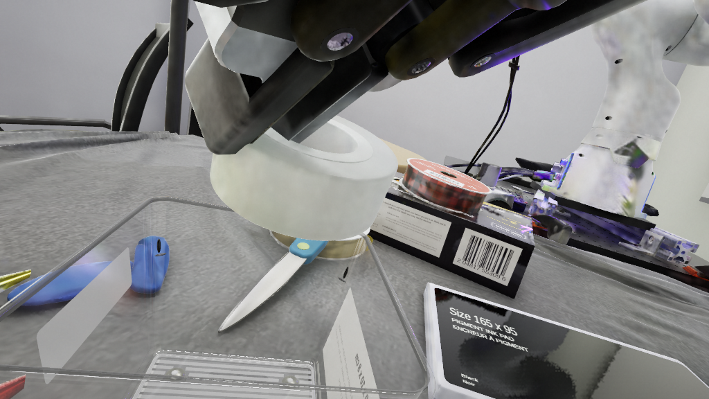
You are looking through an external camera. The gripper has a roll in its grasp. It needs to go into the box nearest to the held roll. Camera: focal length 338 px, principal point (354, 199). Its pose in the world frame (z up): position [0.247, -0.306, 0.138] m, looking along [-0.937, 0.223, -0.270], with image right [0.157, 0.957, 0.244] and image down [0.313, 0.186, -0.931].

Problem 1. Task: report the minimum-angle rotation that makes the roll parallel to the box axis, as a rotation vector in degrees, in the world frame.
[3, -13, 0]
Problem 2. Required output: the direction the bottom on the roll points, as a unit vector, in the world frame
[-0.22, -0.06, -0.97]
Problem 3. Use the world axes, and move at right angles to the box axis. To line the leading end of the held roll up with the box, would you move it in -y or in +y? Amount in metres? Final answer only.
0.0090 m -y
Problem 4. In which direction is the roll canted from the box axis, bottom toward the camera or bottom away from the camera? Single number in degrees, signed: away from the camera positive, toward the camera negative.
+13
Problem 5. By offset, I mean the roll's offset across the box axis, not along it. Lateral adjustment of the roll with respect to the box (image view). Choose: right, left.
Left
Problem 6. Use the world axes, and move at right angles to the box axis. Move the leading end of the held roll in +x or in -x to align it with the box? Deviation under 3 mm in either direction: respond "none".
none
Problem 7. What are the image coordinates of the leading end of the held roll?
(298, 187)
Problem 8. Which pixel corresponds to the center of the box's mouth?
(254, 264)
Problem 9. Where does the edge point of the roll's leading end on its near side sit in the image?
(290, 237)
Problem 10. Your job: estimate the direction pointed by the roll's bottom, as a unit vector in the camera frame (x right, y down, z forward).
[-0.33, 0.83, 0.46]
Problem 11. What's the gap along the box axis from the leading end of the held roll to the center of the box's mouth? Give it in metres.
0.0290 m
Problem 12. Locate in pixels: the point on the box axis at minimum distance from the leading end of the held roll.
(269, 182)
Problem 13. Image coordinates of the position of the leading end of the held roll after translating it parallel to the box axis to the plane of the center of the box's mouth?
(281, 267)
